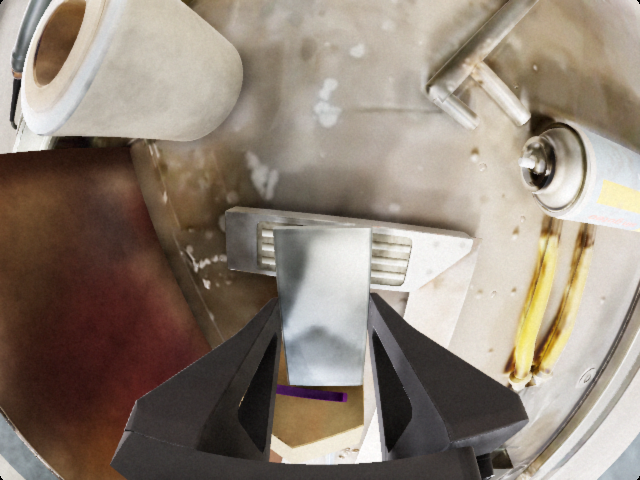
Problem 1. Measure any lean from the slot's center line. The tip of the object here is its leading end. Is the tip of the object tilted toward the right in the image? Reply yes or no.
yes
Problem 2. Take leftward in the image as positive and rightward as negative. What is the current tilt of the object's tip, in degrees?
-4°
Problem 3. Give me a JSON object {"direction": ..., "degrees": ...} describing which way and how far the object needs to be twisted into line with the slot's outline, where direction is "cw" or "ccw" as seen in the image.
{"direction": "cw", "degrees": 5}
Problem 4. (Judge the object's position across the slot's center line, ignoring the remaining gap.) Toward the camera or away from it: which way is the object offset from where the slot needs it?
Away
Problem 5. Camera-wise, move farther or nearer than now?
Nearer
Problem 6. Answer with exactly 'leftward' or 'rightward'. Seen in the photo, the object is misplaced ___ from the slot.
rightward
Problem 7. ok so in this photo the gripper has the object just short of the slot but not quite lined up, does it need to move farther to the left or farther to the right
farther to the left
